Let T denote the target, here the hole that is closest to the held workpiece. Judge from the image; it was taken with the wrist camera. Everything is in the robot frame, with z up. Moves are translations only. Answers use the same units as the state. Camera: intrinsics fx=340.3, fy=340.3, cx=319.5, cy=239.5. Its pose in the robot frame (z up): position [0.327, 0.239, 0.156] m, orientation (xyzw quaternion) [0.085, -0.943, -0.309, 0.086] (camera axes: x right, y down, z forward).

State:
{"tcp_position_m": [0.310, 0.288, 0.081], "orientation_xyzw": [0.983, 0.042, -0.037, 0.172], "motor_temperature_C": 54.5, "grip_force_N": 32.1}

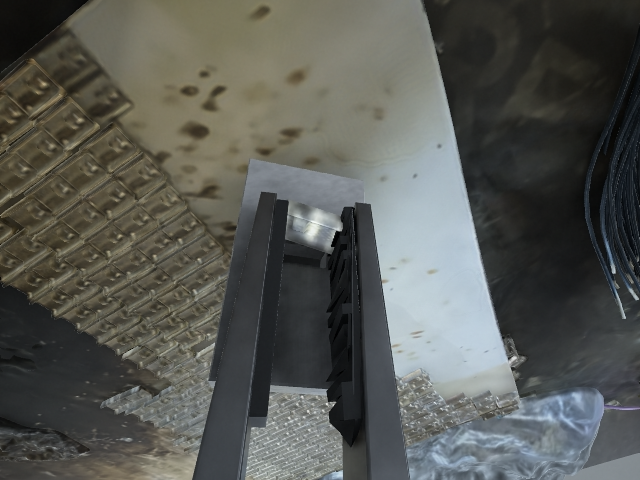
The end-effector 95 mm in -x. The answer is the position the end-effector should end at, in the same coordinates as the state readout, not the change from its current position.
[0.215, 0.288, 0.081]

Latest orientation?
[0.983, 0.042, -0.037, 0.172]

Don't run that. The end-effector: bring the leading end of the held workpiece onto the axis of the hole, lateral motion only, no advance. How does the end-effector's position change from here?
[0.002, 0.001, 0.001]
